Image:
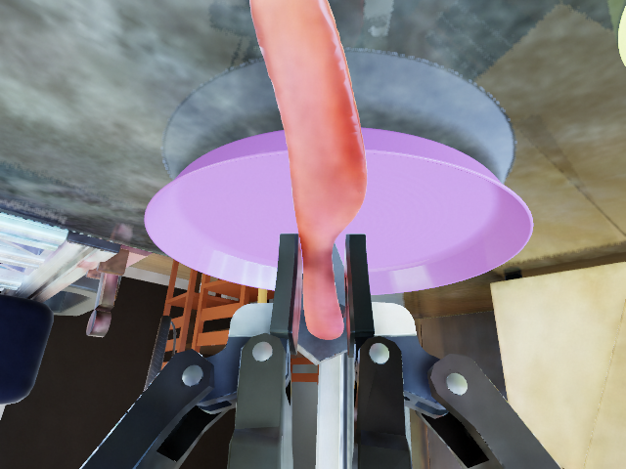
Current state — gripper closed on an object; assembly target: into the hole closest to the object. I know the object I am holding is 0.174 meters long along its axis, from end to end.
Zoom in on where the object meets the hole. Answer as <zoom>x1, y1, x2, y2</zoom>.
<zoom>280, 260, 410, 390</zoom>
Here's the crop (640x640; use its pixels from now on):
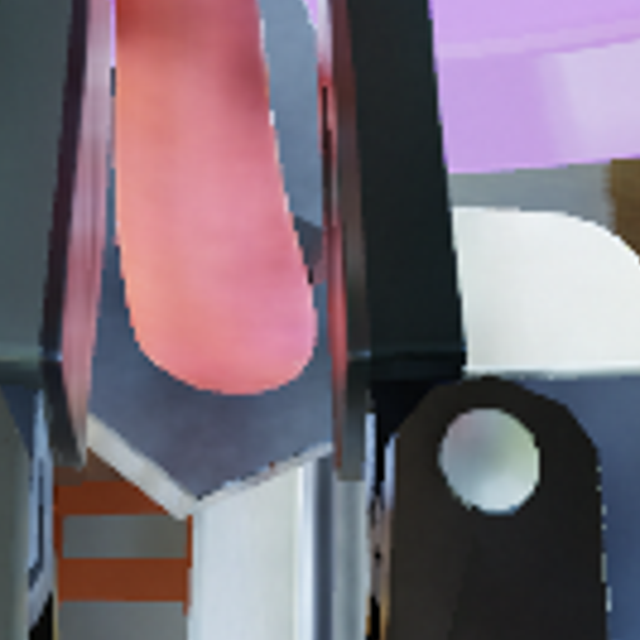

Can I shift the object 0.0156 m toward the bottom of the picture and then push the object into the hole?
No. That move goes the wrong way. Swing the object's tail end 4.9° to the right and 14.4° toward the bottom of the picture, pivoting on its leading end. Shift the object 0.0156 m toward the top of the picture. Then slide it straight in.
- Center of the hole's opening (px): [223, 243]
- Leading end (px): [226, 384]
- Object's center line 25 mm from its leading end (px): [223, 288]
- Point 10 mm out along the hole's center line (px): [230, 225]
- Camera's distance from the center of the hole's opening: 21.4 cm
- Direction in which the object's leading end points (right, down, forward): [0.04, 0.60, 0.80]

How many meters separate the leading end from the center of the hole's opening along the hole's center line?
Hard to tell from nearly end-on: probably 0.0000 to 0.0130 m. A side view would settle it.
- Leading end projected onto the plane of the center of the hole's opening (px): [226, 385]
